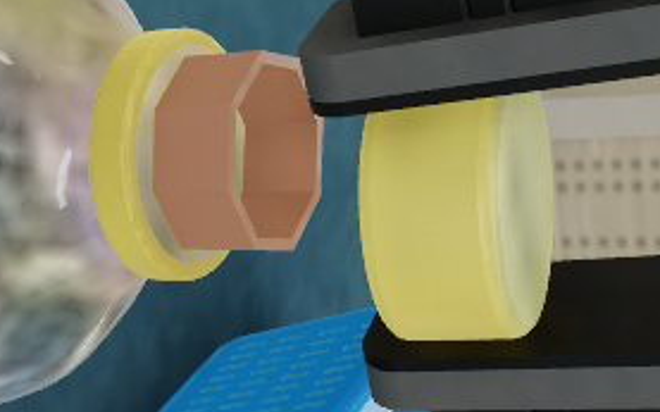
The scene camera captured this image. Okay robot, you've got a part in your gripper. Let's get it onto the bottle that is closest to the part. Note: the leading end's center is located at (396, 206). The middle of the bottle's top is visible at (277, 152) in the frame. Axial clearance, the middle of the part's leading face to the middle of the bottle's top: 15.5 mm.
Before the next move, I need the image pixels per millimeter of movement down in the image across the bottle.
8.8

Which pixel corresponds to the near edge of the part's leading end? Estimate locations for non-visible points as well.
(354, 208)

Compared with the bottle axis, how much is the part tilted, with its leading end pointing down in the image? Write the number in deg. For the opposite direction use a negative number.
+3

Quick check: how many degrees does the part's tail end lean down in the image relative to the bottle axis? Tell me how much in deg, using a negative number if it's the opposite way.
-3

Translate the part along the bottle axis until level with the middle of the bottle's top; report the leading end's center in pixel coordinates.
(268, 207)

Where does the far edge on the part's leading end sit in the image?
(432, 204)

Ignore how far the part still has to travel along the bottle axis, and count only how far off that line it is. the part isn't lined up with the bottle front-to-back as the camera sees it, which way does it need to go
back, away from the camera

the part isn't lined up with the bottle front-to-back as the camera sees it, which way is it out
forward, toward the camera

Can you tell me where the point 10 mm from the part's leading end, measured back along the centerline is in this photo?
(490, 200)

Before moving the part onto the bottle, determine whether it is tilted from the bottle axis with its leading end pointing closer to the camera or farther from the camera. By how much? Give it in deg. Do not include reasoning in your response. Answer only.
Closer, 8°

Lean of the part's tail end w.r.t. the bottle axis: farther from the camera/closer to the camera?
Farther

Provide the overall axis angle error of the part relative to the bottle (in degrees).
8°
